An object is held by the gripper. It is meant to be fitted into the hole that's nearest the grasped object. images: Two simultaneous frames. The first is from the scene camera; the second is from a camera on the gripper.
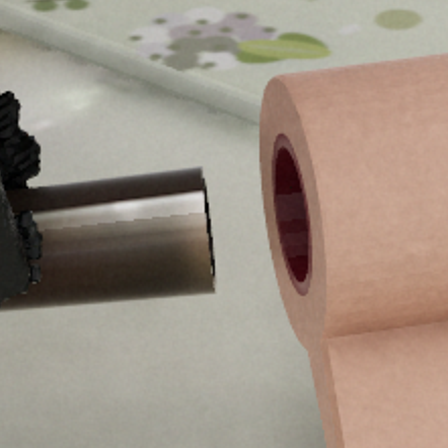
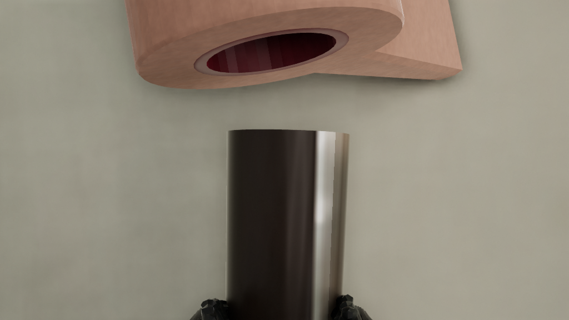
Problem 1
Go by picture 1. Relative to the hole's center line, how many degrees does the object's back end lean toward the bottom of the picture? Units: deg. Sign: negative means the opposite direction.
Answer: -1.8
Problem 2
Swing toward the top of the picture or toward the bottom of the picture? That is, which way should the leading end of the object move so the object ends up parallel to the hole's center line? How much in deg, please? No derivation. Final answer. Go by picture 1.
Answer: Up, 1.8°
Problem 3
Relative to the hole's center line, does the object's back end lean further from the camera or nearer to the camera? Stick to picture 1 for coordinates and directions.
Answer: Further
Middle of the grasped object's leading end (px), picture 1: (209, 229)
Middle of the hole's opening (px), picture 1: (291, 214)
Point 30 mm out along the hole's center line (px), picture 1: (75, 244)
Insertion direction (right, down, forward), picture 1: [0.96, -0.13, 0.25]
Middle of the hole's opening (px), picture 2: (271, 54)
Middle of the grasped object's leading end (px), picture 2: (288, 133)
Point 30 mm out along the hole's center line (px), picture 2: (309, 261)
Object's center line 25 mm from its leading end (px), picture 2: (283, 309)
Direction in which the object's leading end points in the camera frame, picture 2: [0.03, -1.00, 0.02]
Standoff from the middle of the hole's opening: 11.6 mm
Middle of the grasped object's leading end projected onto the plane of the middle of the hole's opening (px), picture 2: (273, 54)
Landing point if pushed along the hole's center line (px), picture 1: (292, 218)
